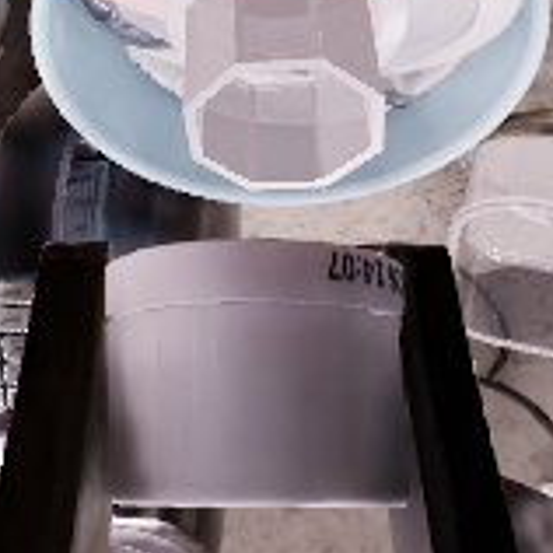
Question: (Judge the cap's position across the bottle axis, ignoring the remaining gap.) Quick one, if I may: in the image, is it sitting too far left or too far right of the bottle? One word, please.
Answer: left

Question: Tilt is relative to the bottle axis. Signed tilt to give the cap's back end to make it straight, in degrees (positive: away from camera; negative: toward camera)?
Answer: -20°

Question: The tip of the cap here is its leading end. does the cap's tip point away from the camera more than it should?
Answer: no
